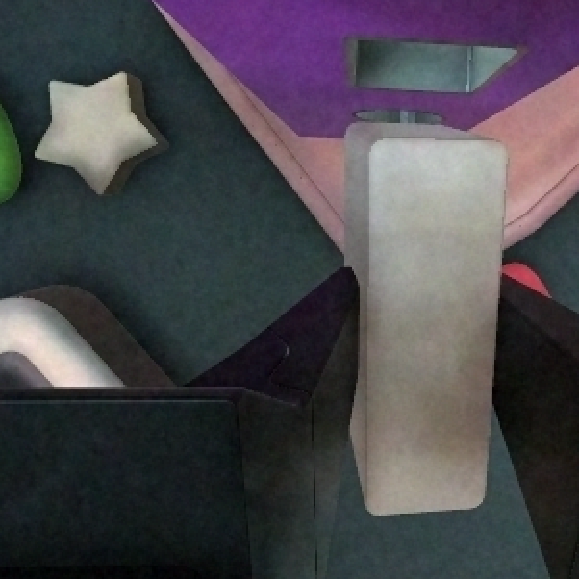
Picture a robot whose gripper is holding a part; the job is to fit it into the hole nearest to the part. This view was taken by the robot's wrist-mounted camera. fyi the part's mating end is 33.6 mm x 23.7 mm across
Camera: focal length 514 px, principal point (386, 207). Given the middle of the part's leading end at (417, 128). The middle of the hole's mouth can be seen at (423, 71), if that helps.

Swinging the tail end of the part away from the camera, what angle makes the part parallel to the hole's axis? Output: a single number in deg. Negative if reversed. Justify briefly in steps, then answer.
If it were straight, the part would be seen about 82° from end-on
It's seen about 95° from end-on
Its tail end leans 95 - 82 = 13° away from the camera, so its leading end points toward the camera
Answer: -13
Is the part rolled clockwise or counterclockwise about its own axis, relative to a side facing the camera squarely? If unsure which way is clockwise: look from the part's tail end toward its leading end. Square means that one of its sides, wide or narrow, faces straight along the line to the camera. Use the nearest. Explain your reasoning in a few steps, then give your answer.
Across its leading end, its midline runs from (357, 127) to (474, 128)
Square to the camera, that would run from (357, 126) to (477, 129)
So it's rolled about 15° clockwise
Answer: clockwise
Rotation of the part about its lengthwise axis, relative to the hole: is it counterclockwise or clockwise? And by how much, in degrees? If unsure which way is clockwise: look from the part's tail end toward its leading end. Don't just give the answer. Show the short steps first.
Across its leading end, its midline runs from (357, 127) to (474, 128)
Matched to the hole, that would run from (356, 126) to (476, 129)
So it's rolled about 9° clockwise
Answer: 9 degrees clockwise
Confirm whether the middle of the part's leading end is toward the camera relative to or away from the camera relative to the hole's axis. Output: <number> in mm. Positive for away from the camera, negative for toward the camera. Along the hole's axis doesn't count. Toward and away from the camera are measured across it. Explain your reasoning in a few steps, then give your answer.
Leading end at (417, 128), hole at (423, 71)
Gap along the axis ≈ 10.9 mm
Pushed straight in, it lands at (420, 69)
Its miss has a component of 2.0 px toward the camera
Scale that way ≈ 1.31 px/mm
Offset = 2.0 / 1.31 = 1.5 mm
Answer: -1.5
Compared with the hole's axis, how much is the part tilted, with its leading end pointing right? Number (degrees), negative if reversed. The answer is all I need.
-1
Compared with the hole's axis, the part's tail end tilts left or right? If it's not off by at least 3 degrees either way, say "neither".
neither
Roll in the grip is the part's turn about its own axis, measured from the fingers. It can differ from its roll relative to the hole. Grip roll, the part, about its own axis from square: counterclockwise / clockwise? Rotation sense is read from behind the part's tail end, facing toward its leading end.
clockwise
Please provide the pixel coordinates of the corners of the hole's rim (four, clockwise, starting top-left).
(353, 38), (520, 49), (470, 93), (355, 86)
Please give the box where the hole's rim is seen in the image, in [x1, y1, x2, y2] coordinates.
[353, 38, 520, 93]
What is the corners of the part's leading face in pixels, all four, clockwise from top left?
(346, 120), (447, 121), (510, 138), (371, 137)
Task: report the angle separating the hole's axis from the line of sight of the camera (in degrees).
76
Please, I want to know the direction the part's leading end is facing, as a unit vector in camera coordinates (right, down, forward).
[0.03, -0.97, -0.24]
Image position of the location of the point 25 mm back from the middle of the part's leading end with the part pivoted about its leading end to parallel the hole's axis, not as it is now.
(410, 261)
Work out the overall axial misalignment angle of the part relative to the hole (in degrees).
12
